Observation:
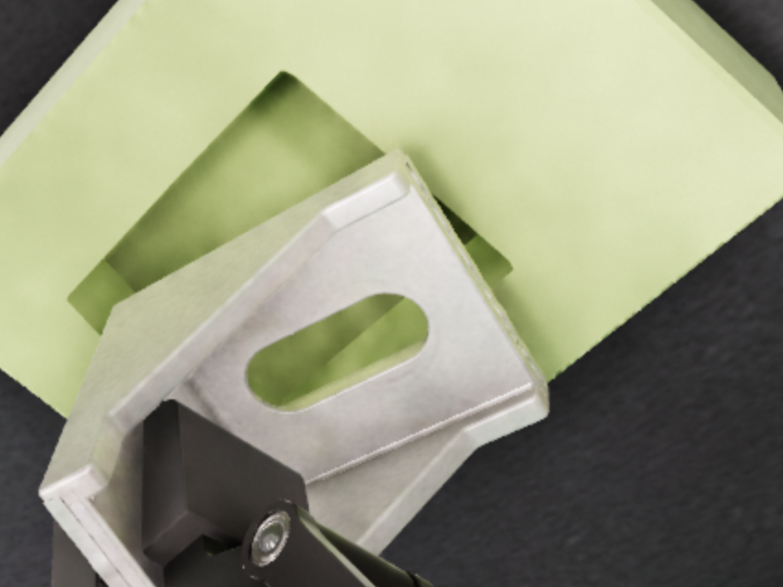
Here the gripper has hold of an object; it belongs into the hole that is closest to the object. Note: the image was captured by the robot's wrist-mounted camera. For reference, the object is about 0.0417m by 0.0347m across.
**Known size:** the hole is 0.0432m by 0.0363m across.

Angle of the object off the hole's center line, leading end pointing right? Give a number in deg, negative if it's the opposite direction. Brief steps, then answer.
Leading end at (322, 335)
30 mm back along its center line: (307, 481)
If it were straight, that would be at (310, 487)
The difference has a component of 4.4 px left
At about 9.94 px/mm, that's 4.4 / 9.94 = 0.4 mm
Its back end leans asin(0.4 / 30) = 1° that way, so its leading end points right
So: 1
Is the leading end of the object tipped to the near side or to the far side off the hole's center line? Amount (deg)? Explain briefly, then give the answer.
If it were straight, the object would be seen about 31° from end-on
It's seen about 30° from end-on
Its back end leans 31 - 30 = 1° to the near side, so its leading end points to the far side
So: Far side, 1 degree
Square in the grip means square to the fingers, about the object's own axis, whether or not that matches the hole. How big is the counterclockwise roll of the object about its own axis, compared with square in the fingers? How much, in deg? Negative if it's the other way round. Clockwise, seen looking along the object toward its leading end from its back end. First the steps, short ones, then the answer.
Across its leading end, its midline runs from (197, 396) to (458, 269)
Square in the fingers, that would run from (224, 423) to (431, 237)
So it's rolled about 16° clockwise
So: -16
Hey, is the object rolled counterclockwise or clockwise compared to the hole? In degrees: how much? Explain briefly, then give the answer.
Across its leading end, its midline runs from (197, 396) to (458, 269)
Matched to the hole, that would run from (224, 424) to (431, 237)
So it's rolled about 16° clockwise
So: Clockwise, 16 degrees
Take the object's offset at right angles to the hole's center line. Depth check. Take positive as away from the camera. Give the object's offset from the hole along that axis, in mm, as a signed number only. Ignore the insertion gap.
+3.8
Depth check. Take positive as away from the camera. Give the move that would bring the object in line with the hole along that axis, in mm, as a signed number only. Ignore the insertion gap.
-3.8
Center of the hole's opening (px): (275, 288)
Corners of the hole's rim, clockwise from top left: (284, 66), (517, 266), (268, 477), (51, 308)
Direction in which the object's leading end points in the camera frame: [0.17, -0.47, 0.87]
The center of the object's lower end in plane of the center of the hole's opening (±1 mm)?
No
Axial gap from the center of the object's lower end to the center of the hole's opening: 3.4 mm
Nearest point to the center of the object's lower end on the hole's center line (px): (273, 302)
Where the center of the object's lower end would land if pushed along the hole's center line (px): (324, 320)
